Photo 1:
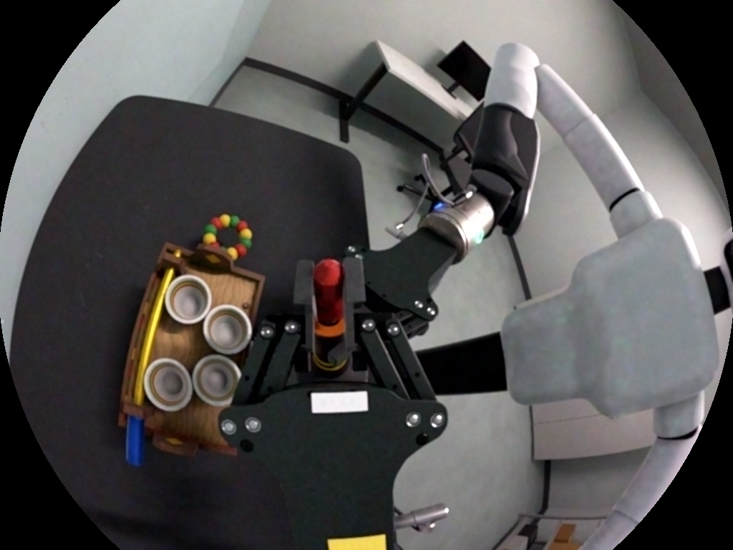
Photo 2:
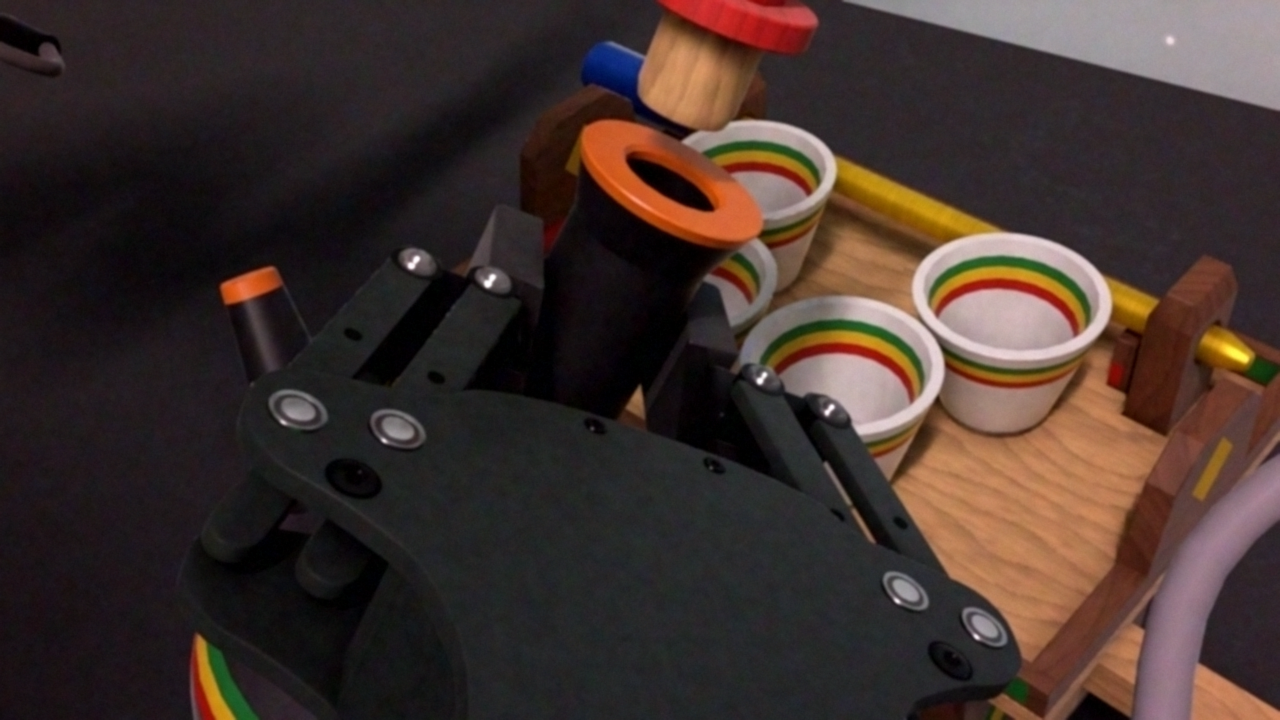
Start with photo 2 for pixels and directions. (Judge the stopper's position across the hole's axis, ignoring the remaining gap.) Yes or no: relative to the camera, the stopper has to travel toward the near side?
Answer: Yes
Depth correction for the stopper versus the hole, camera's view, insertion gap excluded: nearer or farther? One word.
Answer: nearer
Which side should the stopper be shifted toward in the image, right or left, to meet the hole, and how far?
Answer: Right, 3.7 mm
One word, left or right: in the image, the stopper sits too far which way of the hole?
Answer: left
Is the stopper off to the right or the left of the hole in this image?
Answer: The left
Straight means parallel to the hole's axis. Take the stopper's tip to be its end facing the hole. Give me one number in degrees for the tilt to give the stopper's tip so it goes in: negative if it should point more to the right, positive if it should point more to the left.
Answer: +6°
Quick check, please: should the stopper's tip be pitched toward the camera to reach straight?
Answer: No
